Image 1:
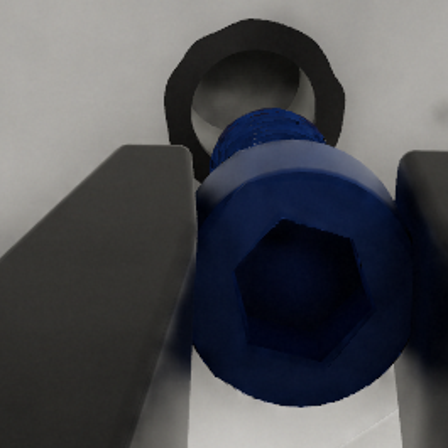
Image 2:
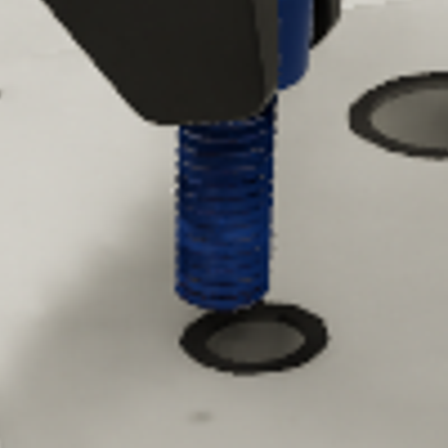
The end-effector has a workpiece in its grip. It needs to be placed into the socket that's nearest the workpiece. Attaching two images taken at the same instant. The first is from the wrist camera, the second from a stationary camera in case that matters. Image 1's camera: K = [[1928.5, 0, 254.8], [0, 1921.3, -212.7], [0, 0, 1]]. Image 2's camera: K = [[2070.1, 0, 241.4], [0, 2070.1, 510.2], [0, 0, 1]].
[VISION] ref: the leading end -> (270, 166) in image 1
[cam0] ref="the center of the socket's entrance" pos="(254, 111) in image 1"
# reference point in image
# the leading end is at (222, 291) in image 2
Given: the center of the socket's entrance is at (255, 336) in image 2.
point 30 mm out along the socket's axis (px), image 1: (307, 262)
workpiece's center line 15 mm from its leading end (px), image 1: (286, 222)
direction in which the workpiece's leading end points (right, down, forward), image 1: [-0.06, -0.03, 1.00]
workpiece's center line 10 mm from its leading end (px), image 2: (226, 185)
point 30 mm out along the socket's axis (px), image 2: (237, 10)
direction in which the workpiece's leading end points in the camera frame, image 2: [-0.04, 0.83, 0.56]
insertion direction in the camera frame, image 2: [0.05, 0.82, 0.57]
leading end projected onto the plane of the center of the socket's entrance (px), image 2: (225, 337)
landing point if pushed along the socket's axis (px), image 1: (263, 146)
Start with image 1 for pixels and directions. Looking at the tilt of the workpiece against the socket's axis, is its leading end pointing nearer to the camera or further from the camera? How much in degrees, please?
5° further
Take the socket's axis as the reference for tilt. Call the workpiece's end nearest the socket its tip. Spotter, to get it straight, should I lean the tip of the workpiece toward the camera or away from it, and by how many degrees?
Toward the camera, 5°
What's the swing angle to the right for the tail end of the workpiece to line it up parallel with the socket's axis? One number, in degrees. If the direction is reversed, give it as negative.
1
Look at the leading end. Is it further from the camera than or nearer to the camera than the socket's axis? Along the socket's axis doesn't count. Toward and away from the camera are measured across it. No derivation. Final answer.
further
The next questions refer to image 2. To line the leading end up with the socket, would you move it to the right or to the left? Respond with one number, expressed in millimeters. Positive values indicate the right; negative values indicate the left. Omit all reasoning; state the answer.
2.6
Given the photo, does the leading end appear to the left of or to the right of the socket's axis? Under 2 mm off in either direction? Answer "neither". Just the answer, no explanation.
left
